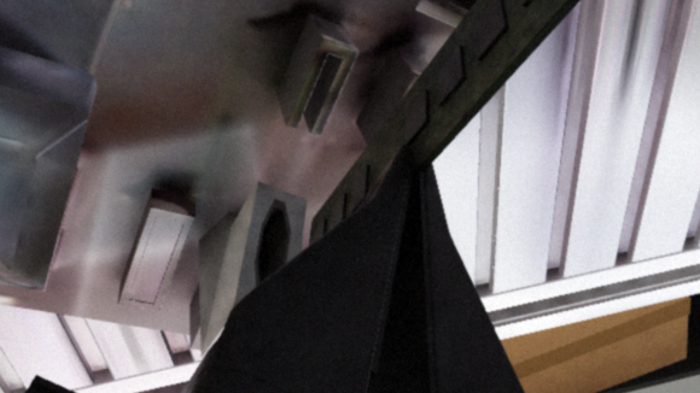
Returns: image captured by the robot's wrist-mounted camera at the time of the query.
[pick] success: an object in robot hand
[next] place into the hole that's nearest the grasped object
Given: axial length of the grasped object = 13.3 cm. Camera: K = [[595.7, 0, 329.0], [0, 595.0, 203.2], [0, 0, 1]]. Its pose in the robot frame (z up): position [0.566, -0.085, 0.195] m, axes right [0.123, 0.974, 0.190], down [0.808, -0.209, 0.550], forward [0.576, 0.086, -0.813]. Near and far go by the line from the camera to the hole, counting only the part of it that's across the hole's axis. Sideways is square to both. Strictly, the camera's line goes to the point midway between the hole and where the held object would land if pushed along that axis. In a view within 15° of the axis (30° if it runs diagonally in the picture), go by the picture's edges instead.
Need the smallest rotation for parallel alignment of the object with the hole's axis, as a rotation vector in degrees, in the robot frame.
[-2, -3, -2]

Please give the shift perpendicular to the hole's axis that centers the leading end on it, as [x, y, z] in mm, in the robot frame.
[-6.5, -3.8, -11.1]

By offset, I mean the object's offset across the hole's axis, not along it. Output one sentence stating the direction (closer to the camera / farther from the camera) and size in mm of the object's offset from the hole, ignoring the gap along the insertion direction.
The object is 6.7 mm closer to the camera.

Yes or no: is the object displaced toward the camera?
Yes

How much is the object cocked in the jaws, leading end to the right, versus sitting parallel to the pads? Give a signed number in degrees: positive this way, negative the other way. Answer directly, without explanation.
0

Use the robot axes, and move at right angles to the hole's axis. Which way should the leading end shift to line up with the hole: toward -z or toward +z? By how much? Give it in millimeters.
-z, 11.1 mm

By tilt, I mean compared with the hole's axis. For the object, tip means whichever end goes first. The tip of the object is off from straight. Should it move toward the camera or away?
toward

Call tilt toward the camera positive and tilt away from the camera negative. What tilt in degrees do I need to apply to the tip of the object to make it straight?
+4°
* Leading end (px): (308, 258)
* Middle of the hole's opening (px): (273, 248)
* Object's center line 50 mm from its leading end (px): (384, 166)
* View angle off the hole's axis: 41°
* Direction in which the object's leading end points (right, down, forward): [-0.42, 0.55, 0.73]
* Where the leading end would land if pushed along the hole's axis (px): (291, 281)
